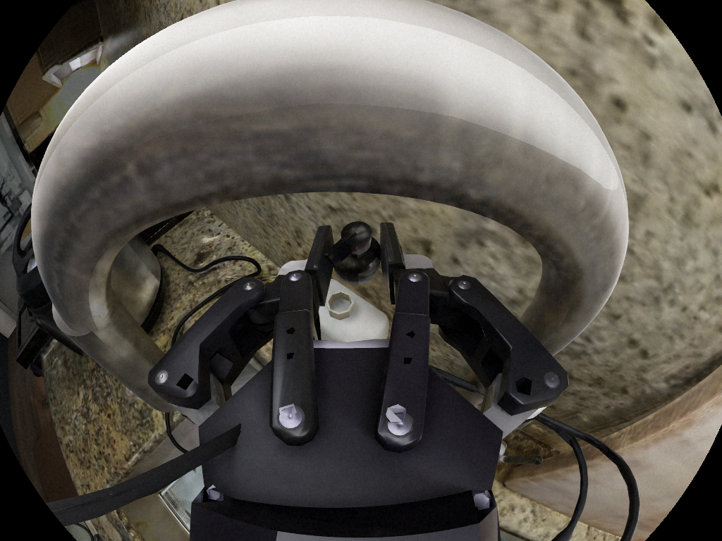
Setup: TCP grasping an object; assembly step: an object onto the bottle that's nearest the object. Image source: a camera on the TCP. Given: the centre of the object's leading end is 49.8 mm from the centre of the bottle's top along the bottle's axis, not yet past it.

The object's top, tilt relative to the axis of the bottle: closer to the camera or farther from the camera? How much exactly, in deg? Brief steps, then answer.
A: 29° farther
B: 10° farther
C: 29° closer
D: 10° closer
Leading end at (356, 264)
30 mm back along its center line: (356, 233)
If it were straight, that would be at (355, 224)
The difference has a component of 7.9 px closer to the camera
At about 1.5 px/mm, that's 7.9 / 1.5 = 5.3 mm
Its top leans asin(5.3 / 30) = 10° that way, so its leading end points farther from the camera
Answer: D
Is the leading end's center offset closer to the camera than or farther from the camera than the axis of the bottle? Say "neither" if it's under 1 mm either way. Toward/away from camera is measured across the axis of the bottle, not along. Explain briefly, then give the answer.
Leading end at (356, 264), bottle at (339, 302)
Gap along the axis ≈ 49.8 mm
Pushed straight on, it lands at (358, 309)
Its miss has a component of 9.2 px closer to the camera
Scale that way ≈ 1.22 px/mm
Offset = 9.2 / 1.22 = 7.5 mm
Answer: Closer
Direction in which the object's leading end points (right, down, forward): [0.00, 0.46, 0.89]
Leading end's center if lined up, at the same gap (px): (333, 256)
